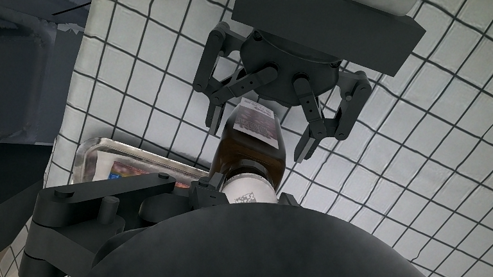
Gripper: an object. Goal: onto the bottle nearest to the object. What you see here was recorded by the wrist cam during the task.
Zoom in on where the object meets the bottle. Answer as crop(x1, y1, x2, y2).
crop(190, 150, 310, 270)
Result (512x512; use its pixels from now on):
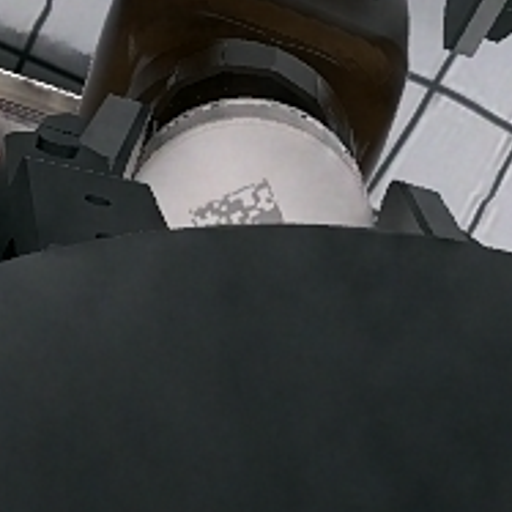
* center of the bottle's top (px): (239, 152)
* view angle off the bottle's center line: 29 degrees
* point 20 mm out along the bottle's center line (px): (229, 217)
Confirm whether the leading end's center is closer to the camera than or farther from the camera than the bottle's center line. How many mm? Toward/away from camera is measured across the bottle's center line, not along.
farther, 2 mm
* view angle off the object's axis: 15 degrees
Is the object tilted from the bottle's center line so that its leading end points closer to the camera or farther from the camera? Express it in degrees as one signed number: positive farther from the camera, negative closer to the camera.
17
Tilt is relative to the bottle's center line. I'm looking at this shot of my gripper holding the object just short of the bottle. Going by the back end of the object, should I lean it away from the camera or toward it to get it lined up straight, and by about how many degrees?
Away from the camera, 17°
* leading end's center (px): (244, 222)
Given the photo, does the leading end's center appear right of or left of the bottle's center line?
right
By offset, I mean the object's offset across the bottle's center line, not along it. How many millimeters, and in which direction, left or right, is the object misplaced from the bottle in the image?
2 mm, right
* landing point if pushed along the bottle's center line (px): (251, 163)
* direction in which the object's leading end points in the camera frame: [-0.01, -0.04, 1.00]
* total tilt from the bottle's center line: 17 degrees
